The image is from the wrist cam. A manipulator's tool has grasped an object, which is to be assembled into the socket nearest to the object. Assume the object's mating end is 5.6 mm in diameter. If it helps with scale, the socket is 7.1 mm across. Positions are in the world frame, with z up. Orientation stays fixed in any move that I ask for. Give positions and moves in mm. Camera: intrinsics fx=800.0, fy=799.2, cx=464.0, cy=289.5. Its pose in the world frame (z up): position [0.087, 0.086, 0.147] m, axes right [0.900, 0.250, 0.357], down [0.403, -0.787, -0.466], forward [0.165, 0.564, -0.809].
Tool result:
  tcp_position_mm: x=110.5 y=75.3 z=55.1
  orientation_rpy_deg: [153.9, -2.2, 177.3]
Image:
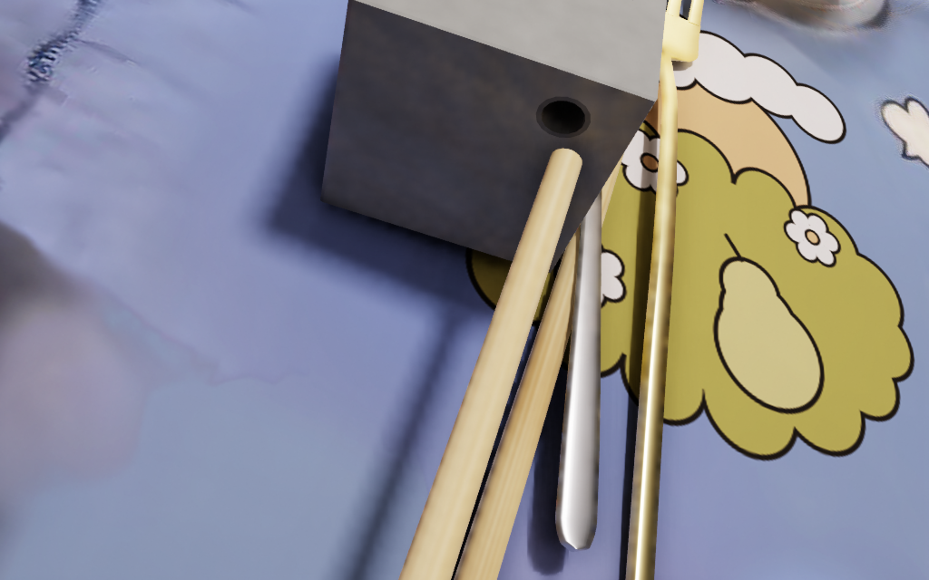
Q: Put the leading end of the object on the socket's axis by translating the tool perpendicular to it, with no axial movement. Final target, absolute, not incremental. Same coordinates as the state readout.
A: x=107.1 y=75.1 z=59.2
